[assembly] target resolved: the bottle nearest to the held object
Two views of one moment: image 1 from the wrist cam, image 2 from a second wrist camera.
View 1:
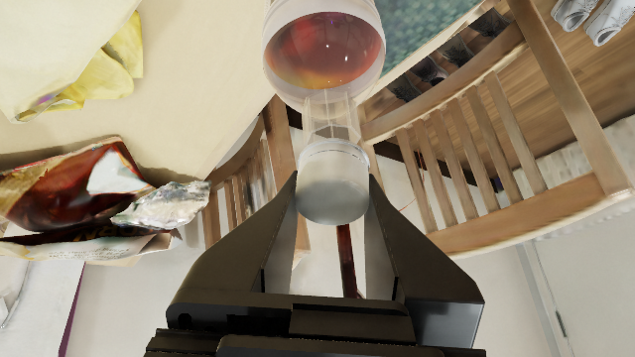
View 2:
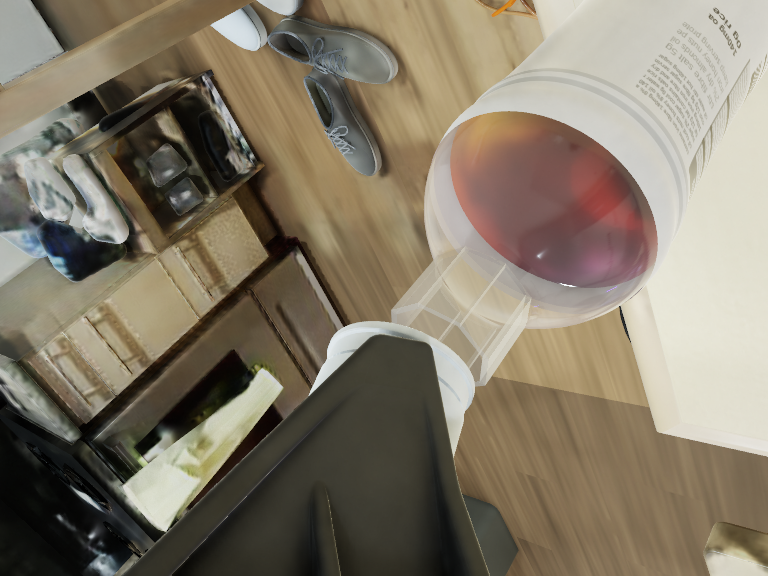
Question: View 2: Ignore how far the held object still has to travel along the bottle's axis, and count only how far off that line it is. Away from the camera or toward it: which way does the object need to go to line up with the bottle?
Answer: away

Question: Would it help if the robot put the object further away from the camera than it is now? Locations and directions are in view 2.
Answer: Yes

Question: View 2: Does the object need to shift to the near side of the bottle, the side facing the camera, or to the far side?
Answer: far

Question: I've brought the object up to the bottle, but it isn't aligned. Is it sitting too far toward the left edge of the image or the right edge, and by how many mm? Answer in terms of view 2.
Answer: The left edge, 3 mm

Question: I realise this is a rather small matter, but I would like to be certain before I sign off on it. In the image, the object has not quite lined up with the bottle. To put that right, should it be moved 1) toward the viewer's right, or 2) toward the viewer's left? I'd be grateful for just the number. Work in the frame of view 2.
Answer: 1

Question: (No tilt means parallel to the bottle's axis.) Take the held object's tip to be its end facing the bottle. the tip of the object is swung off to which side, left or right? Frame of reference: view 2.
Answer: left

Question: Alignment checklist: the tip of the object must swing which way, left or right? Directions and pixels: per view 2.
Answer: right
